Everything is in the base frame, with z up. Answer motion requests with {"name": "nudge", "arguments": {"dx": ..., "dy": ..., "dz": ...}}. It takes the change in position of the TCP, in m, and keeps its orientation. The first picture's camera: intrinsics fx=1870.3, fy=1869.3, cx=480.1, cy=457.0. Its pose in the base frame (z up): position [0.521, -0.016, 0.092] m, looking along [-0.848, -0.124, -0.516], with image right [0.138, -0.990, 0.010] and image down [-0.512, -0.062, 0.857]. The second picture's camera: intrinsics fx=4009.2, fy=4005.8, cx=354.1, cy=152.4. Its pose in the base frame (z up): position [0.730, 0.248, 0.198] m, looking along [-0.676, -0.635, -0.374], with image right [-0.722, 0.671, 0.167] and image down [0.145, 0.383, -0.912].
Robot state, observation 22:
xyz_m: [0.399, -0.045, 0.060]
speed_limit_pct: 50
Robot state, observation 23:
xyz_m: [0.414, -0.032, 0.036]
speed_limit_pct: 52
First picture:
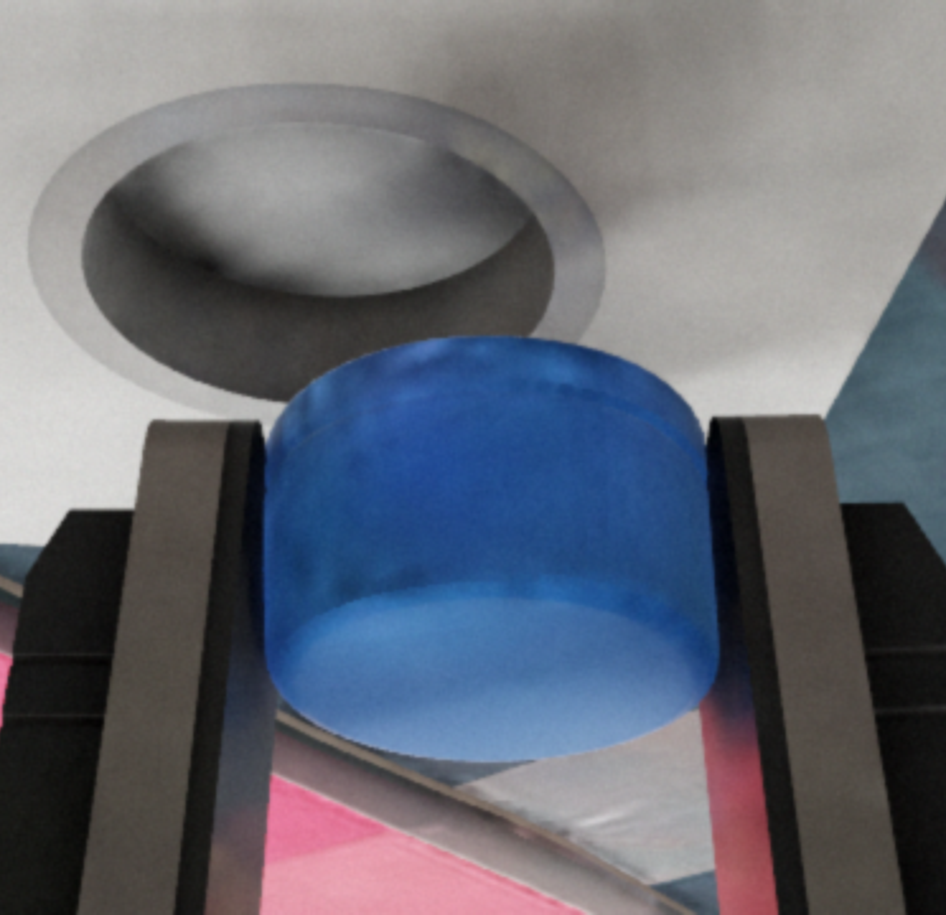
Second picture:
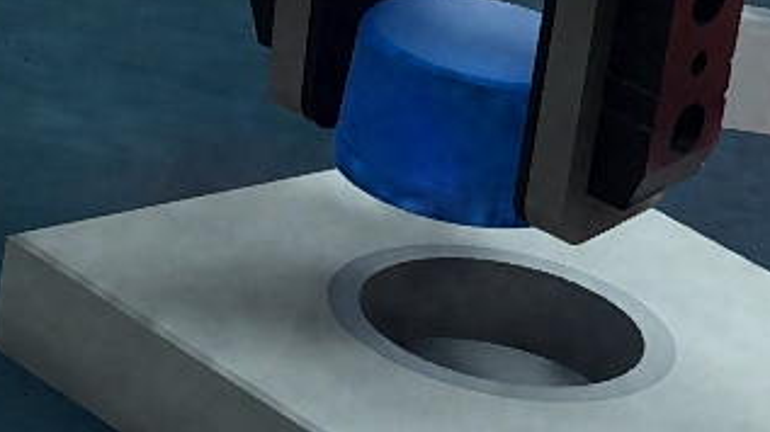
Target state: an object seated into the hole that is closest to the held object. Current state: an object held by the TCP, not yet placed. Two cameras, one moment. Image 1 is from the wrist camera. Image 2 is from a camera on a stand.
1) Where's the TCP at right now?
[0.414, -0.032, 0.036]
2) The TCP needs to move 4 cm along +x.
{"name": "nudge", "arguments": {"dx": 0.040, "dy": 0.000, "dz": 0.000}}
